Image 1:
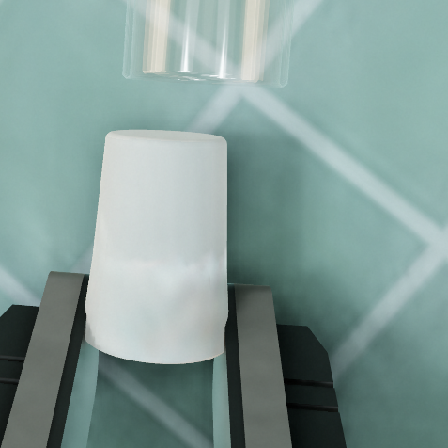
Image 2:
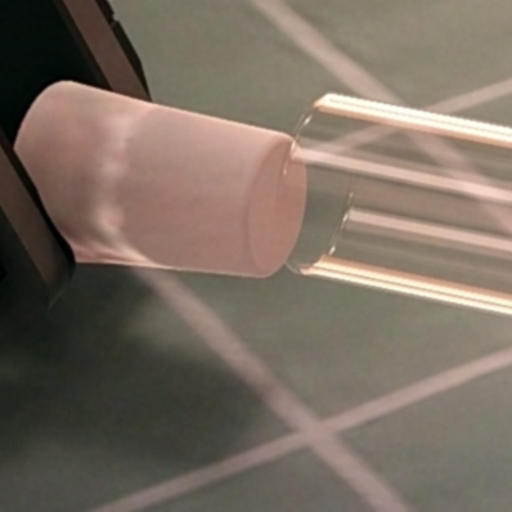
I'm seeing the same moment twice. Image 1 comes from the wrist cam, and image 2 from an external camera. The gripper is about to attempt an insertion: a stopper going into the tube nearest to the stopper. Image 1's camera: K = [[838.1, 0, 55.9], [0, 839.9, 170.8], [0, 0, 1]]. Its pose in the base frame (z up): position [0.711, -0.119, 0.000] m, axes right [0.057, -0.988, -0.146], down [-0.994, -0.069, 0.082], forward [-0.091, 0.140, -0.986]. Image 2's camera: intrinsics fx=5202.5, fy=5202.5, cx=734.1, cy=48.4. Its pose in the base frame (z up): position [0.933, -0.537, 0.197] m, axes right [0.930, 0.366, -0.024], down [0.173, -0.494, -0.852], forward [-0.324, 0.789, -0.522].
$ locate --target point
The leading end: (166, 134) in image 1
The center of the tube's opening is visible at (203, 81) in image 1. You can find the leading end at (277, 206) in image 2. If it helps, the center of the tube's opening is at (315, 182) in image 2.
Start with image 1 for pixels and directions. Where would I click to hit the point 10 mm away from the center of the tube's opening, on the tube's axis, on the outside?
(197, 163)

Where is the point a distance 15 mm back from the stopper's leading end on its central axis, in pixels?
(159, 245)

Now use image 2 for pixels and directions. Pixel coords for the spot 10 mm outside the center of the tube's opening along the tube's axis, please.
(230, 165)

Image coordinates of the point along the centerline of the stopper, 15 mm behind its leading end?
(154, 186)

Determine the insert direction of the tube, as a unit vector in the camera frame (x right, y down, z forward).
[0.93, 0.17, -0.32]

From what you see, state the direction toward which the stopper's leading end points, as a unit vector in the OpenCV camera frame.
[0.93, 0.14, -0.33]

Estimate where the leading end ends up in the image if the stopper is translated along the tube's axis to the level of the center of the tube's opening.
(335, 218)

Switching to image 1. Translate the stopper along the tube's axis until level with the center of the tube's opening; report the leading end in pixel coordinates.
(169, 80)

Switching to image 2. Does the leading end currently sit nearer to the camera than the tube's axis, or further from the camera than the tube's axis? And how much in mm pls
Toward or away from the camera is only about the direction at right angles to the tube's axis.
Further, 7.6 mm

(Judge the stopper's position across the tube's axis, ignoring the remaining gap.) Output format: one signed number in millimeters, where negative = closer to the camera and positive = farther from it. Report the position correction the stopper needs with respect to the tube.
-7.6

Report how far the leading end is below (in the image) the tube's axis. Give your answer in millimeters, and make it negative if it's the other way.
3.4

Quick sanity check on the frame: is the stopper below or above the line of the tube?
Below

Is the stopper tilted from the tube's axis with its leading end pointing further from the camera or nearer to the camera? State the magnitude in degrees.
Nearer, 1 degree

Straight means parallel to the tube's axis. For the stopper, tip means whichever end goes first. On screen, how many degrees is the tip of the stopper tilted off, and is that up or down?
2°, up
